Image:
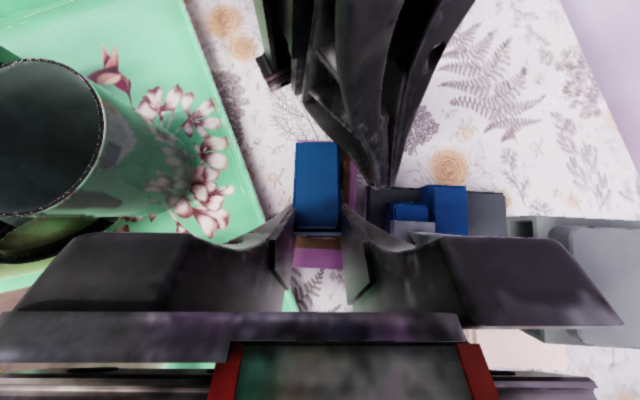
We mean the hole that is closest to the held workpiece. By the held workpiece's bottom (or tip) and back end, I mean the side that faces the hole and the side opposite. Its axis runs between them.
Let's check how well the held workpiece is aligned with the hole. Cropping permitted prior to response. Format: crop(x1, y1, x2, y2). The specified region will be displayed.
crop(260, 130, 400, 270)
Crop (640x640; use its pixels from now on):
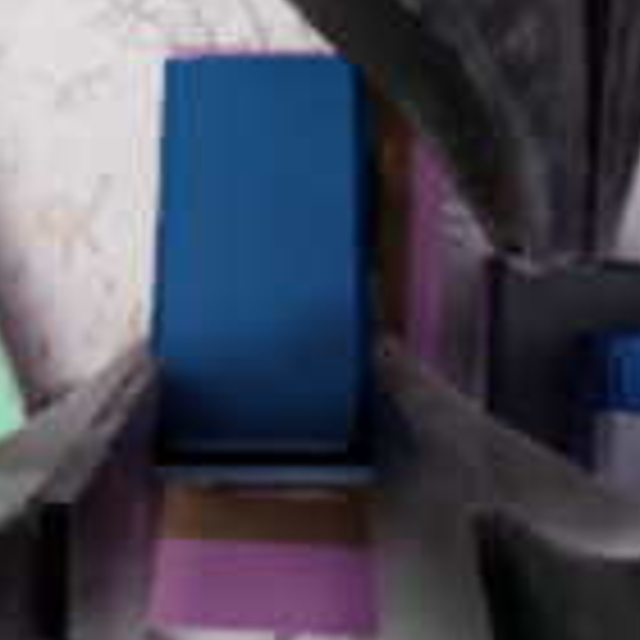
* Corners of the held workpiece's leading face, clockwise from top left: (178, 118), (359, 118), (366, 485), (162, 483)
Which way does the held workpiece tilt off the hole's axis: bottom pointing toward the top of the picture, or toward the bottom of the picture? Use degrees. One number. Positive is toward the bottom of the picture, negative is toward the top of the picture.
10.3
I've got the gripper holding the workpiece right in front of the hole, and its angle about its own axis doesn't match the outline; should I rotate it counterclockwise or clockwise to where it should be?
Rotate it 2.3° clockwise.
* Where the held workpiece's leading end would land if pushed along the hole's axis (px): (267, 298)
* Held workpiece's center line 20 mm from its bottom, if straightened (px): (264, 270)
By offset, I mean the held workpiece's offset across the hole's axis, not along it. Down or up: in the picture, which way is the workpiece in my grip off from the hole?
up
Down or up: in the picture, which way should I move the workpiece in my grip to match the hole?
down
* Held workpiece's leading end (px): (266, 290)
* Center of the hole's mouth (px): (288, 306)
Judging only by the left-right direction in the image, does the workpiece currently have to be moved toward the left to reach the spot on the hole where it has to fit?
No
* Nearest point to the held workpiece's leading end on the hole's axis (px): (288, 299)
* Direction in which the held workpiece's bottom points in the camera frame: [0.02, 0.29, 0.96]
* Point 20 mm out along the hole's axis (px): (289, 289)
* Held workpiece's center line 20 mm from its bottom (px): (262, 246)
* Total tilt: 10.3°
